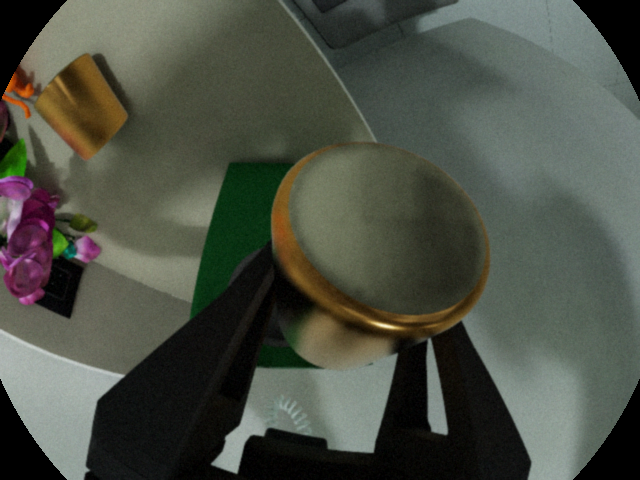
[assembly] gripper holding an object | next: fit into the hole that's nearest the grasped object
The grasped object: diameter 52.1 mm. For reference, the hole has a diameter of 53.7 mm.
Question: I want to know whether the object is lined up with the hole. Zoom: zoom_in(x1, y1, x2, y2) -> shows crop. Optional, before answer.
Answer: zoom_in(170, 110, 540, 480)
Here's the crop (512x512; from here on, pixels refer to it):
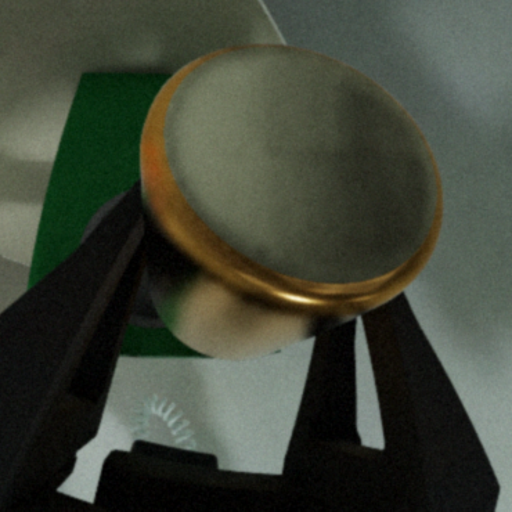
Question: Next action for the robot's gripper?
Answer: Shift the object 28.7 mm left and 13.1 mm to the far side. Then guide it straight in.
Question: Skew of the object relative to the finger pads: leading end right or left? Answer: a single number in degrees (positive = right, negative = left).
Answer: +1
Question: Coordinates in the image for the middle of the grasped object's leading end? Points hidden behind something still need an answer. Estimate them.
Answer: (236, 273)
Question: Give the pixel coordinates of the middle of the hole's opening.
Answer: (154, 251)
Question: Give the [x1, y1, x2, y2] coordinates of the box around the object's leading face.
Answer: [147, 197, 317, 360]
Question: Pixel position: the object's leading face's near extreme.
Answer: (223, 359)
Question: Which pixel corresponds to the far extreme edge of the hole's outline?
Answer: (169, 194)
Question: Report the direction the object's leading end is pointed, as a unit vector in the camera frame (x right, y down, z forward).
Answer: [-0.10, 0.54, 0.84]
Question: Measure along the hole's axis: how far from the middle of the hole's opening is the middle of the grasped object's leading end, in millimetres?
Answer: 31.1 mm
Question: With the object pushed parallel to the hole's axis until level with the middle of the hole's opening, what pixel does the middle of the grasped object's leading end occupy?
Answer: (220, 296)
